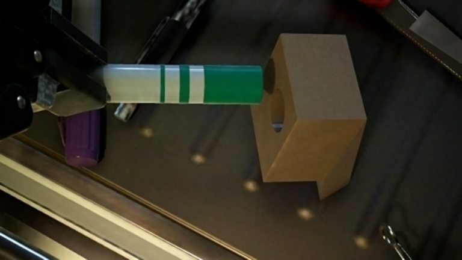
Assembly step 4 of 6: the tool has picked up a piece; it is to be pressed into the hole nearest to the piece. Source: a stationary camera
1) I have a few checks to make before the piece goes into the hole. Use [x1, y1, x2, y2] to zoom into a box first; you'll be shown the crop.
[90, 0, 310, 220]
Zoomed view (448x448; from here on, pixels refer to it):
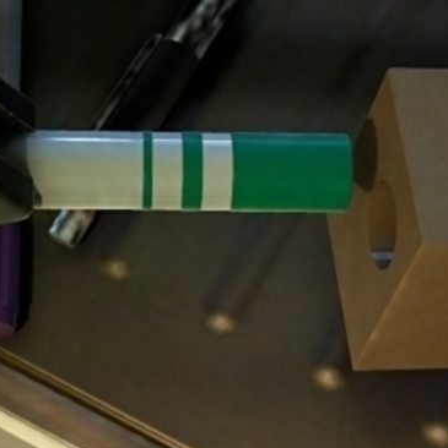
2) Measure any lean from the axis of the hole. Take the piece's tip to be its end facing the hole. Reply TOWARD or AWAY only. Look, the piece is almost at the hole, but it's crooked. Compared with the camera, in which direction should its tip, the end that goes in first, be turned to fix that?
AWAY
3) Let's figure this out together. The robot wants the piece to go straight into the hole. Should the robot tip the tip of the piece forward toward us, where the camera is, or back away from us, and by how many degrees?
Back away from us, 8 degrees.
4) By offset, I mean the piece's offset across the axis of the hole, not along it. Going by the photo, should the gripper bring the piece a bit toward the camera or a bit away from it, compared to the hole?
A bit away from the camera, 2.7 mm.
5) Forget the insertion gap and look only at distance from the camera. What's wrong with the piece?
Too close to the camera.
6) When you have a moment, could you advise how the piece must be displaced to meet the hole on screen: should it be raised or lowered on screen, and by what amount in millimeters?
Lowered, 9.7 mm
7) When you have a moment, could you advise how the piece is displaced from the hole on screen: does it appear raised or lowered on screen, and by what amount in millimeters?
Raised, 9.7 mm
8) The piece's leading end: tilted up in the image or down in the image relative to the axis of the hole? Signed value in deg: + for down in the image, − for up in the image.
0
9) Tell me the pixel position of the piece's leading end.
(347, 173)
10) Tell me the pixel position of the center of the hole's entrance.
(382, 225)
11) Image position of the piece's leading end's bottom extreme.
(346, 212)
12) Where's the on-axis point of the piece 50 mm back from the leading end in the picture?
(75, 169)
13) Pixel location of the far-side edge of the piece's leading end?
(341, 173)
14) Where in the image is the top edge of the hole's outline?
(382, 179)
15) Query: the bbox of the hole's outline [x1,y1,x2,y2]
[368, 179, 396, 270]
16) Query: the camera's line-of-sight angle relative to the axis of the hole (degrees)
72°
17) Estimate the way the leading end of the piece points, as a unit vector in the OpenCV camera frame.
[0.99, 0.01, 0.11]
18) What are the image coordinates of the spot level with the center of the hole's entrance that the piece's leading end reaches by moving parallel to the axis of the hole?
(386, 173)
